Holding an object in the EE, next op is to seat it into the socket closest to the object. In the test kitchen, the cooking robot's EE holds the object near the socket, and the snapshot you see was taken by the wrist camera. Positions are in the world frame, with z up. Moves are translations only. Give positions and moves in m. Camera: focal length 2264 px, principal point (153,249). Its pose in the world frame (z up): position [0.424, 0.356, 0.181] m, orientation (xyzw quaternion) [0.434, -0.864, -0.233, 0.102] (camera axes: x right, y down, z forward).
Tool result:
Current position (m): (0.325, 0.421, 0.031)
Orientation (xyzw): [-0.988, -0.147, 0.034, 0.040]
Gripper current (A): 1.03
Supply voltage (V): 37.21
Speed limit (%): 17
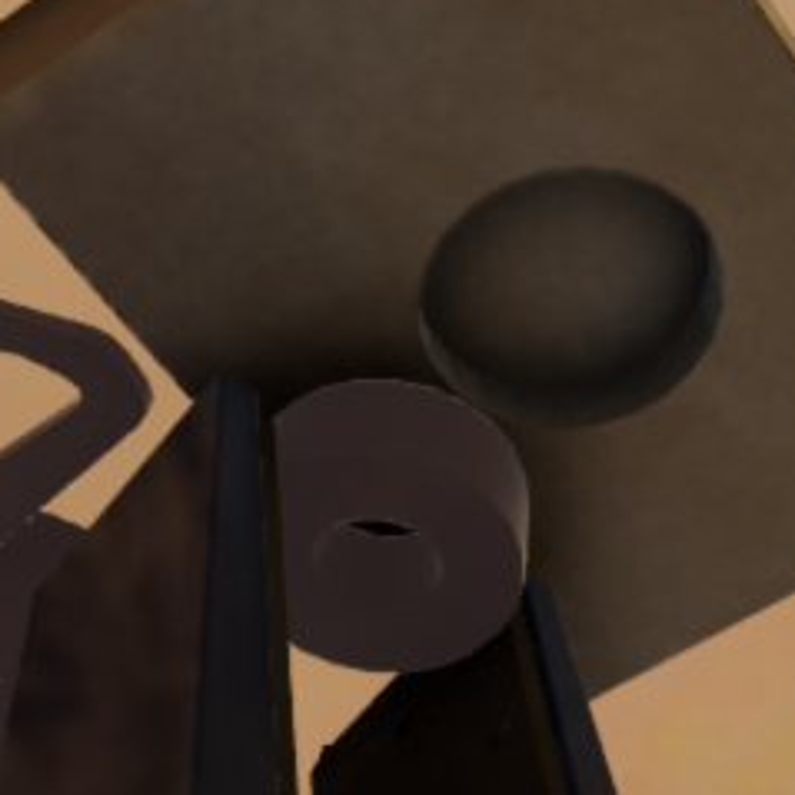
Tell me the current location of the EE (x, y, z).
(0.325, 0.421, 0.031)
